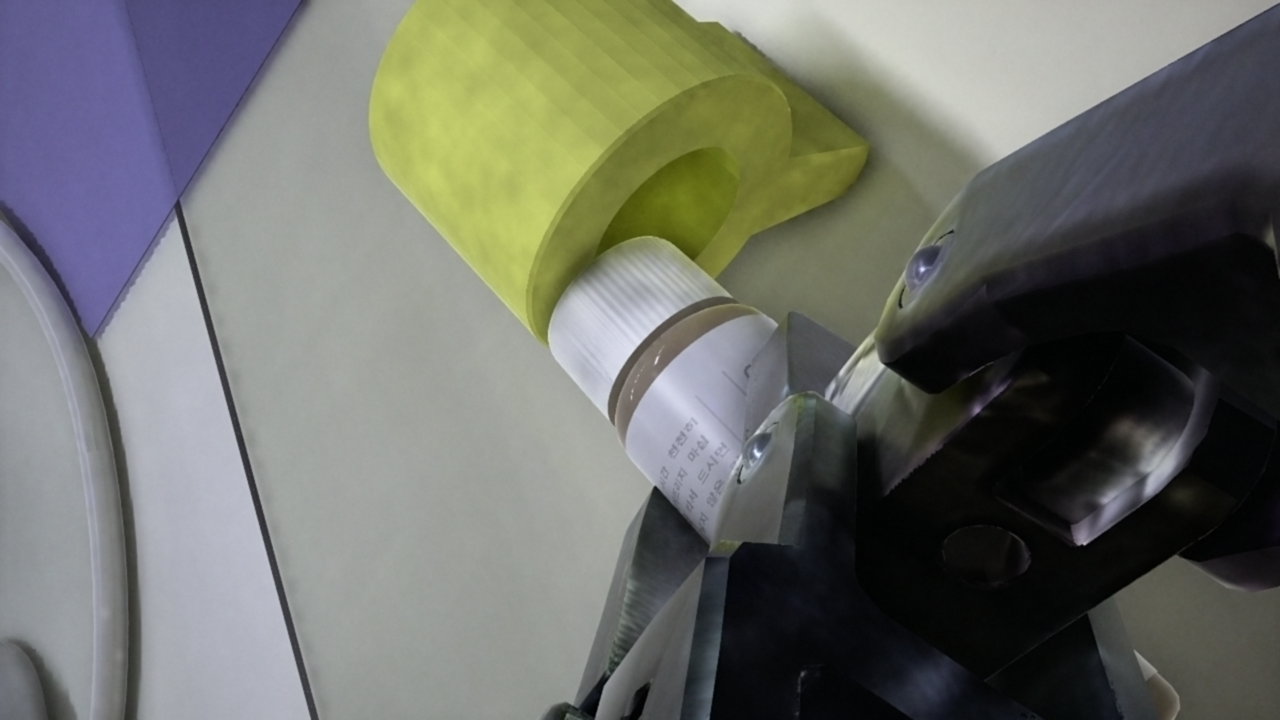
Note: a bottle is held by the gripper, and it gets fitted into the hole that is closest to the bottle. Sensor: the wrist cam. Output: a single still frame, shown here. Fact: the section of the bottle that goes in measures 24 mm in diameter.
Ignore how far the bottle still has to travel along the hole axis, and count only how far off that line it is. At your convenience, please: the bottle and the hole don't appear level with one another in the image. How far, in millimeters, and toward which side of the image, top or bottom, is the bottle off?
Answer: Toward the bottom, 12 mm
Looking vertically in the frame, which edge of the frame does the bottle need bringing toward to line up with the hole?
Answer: The top edge
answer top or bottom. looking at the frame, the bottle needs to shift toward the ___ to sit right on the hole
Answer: top
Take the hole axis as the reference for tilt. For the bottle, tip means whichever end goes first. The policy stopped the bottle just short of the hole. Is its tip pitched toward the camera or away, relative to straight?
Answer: Its tip is pitched away from the camera.
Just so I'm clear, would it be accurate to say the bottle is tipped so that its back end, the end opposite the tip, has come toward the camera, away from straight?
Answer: Yes
